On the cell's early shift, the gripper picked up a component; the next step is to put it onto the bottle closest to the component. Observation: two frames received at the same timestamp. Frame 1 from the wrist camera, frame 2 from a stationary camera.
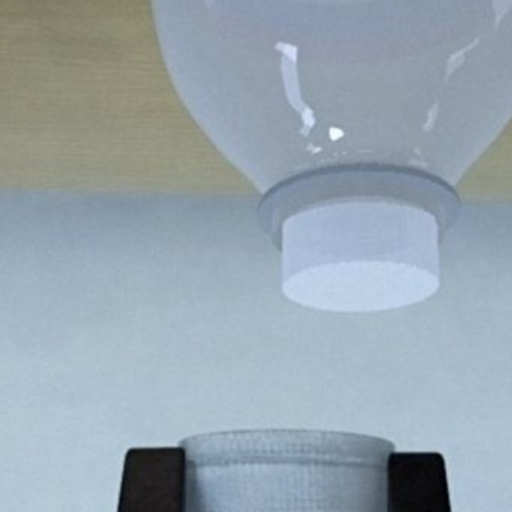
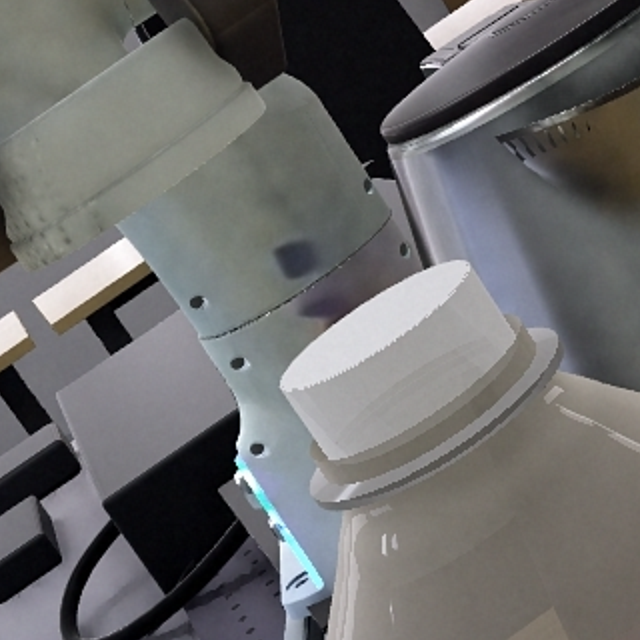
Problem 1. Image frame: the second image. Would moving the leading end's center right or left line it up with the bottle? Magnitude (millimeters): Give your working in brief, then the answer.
Leading end at [147, 189], bottle at [372, 323]
Gap along the axis ≈ 22.8 mm
Pushed straight on, it lands at [277, 379]
Its miss has a component of 110.7 px left
Scale that way ≈ 10.09 px/mm
Offset = 110.7 / 10.09 = 11.0 mm
Answer: Right, 11.0 mm
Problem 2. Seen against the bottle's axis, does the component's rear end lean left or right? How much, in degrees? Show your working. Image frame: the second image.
Leading end at [147, 189]
10 mm back along its center line: [87, 103]
If it were straight, that would be at [88, 102]
The difference has a component of 1.5 px left
At about 10.44 px/mm, that's 1.5 / 10.44 = 0.1 mm
Its rear end leans asin(0.1 / 10) = 1° that way, so its leading end points right
Answer: Left, 1 degree
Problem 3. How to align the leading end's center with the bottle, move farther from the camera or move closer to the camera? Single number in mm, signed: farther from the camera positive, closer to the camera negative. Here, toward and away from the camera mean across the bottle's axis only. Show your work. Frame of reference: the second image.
The second image: leading end at [147, 189], bottle at [372, 323]
The first image: leading end at [287, 445], bottle at [360, 289]
Let g be the gap along the axis, d the offset away from the second image's camera, and s the offset to the right in the second image
s ≈ -11.0 mm
In the second image it looks 22.9 mm out along the axis: 0.98 g + 0.2 d + 0.01 s = 22.9
In the first image it looks 19.8 mm out along the axis: 0.95 g - 0.32 d + 0.07 s = 19.8
Solving: g = 22.8 mm, d = 3.4 mm
Answer: -3.4
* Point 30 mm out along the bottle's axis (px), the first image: [365, 502]
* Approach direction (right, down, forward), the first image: [-0.01, -0.98, 0.22]
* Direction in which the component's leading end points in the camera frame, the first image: [0.00, -0.98, 0.21]
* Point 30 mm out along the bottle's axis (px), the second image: [201, 63]
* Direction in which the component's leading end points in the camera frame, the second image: [0.55, 0.80, 0.22]
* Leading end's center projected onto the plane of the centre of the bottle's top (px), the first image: [286, 278]
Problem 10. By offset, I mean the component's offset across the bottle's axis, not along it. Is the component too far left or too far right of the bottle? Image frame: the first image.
left
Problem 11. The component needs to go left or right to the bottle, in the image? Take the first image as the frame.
Right
